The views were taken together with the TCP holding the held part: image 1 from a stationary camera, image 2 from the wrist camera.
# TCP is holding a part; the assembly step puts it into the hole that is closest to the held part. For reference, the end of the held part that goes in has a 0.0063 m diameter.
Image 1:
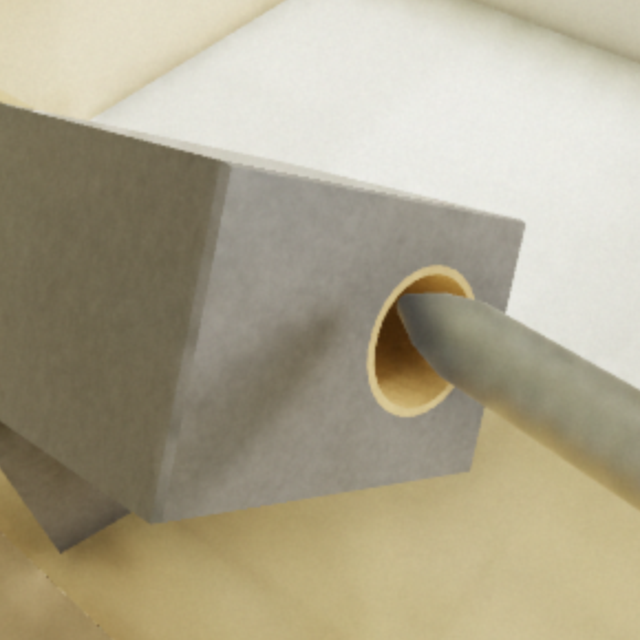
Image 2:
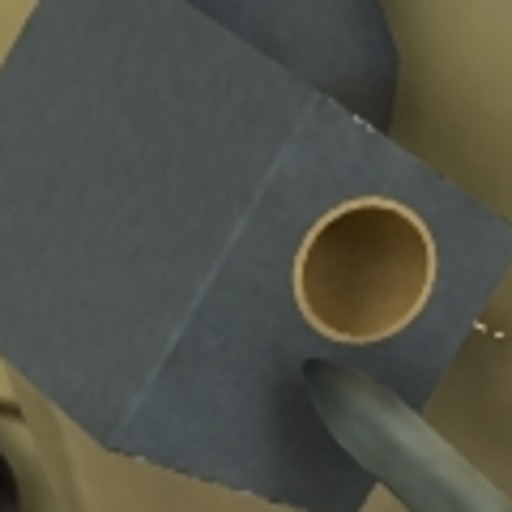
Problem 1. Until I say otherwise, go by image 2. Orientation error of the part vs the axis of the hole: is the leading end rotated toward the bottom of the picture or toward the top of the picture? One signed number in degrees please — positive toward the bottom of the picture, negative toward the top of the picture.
-5

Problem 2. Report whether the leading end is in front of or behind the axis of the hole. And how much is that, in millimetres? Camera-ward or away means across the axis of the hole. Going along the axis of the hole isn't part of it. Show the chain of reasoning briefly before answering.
Image 2: leading end at (309, 363), hole at (367, 272)
Image 1: leading end at (404, 303), hole at (425, 341)
Let g be the gap along the axis, d the offset away from image 2's camera, and s the offset downward in image 2
s ≈ 9.4 mm
In image 2 it looks 0.6 mm out along the axis: 0.65 g + 0.76 d - 0.04 s = 0.6
In image 1 it looks -2.2 mm across the axis (down is positive): 1.0 d + 0.06 s = -2.2
Solving: g = 4.7 mm, d = -2.8 mm
So: 2.8 mm in front

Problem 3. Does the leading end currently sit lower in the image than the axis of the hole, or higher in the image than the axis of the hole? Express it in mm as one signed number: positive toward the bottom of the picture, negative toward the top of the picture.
9.4

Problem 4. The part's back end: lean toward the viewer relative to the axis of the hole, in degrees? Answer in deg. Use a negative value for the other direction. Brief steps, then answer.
Leading end at (309, 363)
10 mm back along its center line: (384, 435)
If it were straight, that would be at (380, 419)
The difference has a component of 14.0 px away from the viewer
At about 9.63 px/mm, that's 14.0 / 9.63 = 1.5 mm
Its back end leans asin(1.5 / 10) = 9° that way, so its leading end points toward the viewer
So: -9

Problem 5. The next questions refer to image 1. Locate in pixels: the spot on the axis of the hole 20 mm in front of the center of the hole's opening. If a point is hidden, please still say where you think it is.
(616, 412)

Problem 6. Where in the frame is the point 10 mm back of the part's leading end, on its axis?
(489, 354)

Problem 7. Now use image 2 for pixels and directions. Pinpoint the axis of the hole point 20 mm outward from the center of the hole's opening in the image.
(511, 377)

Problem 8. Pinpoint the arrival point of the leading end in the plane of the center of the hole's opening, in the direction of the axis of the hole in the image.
(277, 338)

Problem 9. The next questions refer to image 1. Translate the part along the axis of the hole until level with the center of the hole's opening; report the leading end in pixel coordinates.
(362, 289)
